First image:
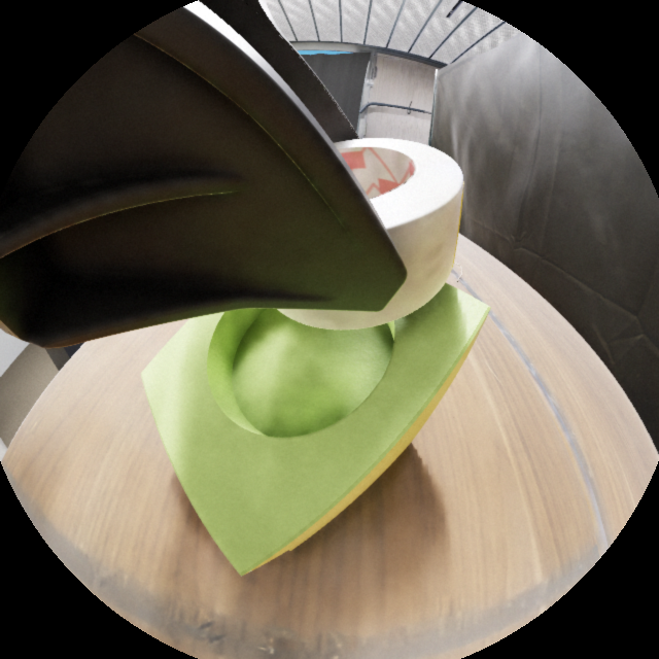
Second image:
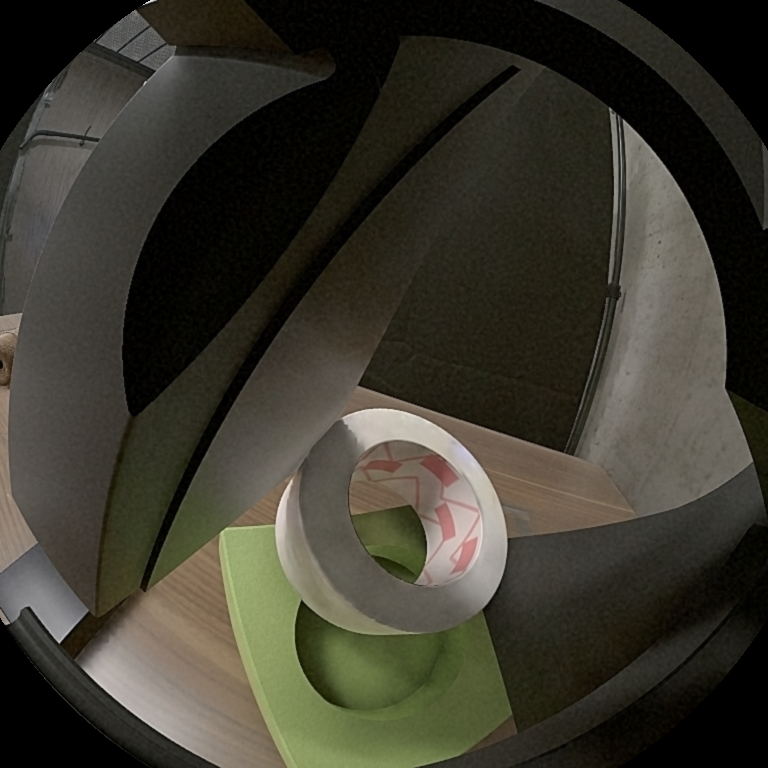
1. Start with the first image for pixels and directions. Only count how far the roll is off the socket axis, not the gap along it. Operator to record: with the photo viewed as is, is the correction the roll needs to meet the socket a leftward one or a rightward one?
Leftward
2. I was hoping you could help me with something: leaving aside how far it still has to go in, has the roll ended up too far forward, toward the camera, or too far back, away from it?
back
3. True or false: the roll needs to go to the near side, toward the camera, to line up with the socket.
True
